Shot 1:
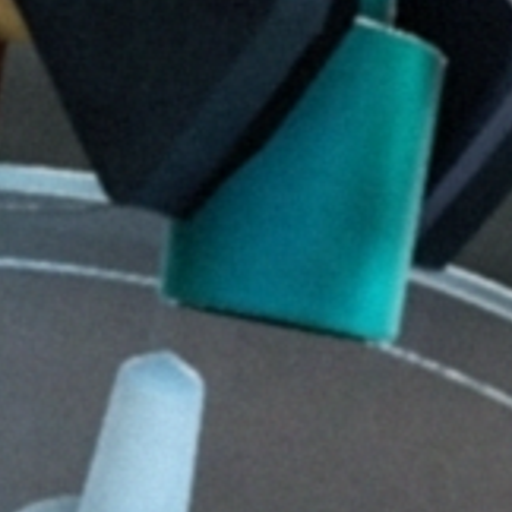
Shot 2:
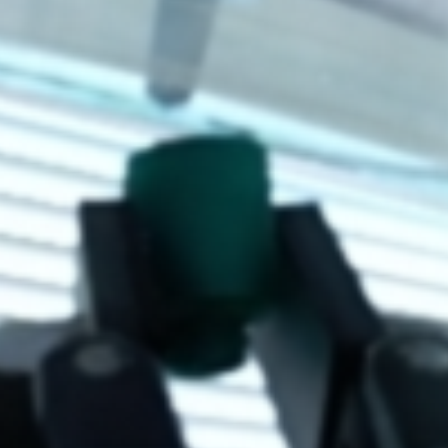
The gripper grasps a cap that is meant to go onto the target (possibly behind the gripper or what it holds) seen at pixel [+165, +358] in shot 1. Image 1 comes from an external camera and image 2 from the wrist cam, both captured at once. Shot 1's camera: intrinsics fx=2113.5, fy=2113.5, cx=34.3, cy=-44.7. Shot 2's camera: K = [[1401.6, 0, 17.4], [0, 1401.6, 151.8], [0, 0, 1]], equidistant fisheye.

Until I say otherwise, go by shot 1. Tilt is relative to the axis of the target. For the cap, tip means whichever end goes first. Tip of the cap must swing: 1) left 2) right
1
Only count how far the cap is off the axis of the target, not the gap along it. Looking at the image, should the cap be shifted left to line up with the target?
Yes
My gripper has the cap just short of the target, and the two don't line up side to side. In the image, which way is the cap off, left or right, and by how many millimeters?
Right, 7 mm
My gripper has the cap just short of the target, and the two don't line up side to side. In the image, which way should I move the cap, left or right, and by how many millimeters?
Left, 7 mm
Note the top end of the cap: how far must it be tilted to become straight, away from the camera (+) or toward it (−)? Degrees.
-23°
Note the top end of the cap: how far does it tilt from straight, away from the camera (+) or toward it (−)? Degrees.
23°
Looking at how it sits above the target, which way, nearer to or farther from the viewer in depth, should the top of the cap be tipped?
Toward the viewer
